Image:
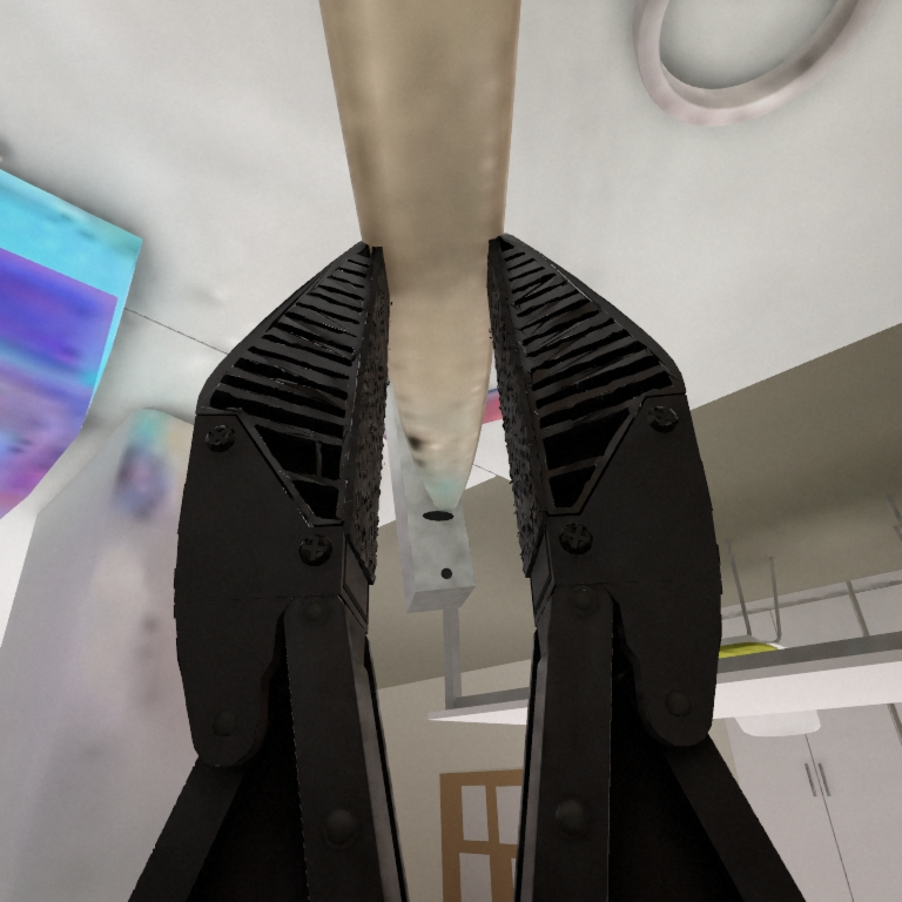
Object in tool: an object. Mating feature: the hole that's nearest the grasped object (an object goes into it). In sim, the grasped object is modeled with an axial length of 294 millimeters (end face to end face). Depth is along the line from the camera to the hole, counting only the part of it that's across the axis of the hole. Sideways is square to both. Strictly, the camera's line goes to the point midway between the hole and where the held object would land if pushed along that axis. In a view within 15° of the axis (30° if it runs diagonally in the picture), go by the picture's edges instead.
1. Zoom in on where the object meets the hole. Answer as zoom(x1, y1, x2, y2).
zoom(390, 430, 510, 550)
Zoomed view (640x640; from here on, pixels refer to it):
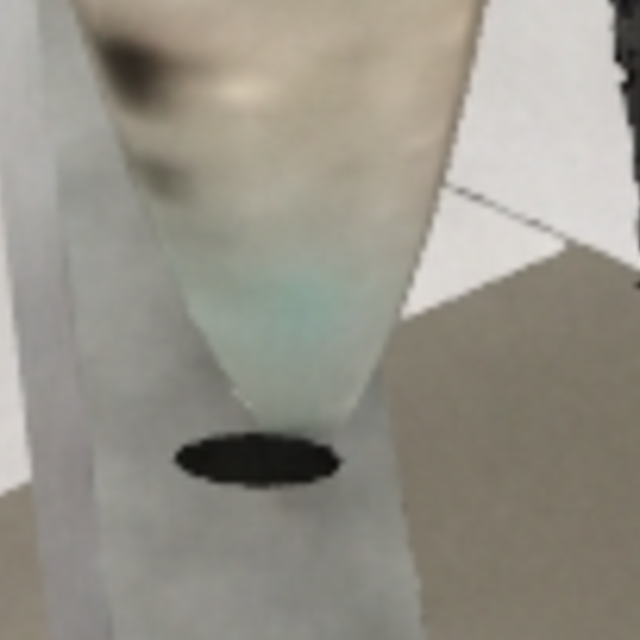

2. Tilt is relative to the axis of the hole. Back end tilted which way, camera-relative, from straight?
Toward the camera.

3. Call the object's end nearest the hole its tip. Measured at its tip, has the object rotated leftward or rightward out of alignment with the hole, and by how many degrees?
Rightward, 10°

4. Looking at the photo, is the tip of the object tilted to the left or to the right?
To the right.

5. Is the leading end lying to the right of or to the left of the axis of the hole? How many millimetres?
2.3 mm right

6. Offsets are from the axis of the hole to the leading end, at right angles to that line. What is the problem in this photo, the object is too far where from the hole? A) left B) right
B

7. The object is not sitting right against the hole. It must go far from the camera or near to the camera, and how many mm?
Near to the camera, by 2.9 mm.

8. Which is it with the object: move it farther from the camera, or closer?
Move it closer to the camera, 2.9 mm.

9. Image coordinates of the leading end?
(304, 428)

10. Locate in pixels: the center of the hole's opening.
(258, 460)

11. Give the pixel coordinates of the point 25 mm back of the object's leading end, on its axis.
(297, 287)

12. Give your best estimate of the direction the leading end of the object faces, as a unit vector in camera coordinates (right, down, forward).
[0.01, 0.48, 0.88]

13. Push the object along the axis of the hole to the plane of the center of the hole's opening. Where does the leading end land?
(299, 440)

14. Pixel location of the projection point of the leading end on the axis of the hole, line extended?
(262, 448)
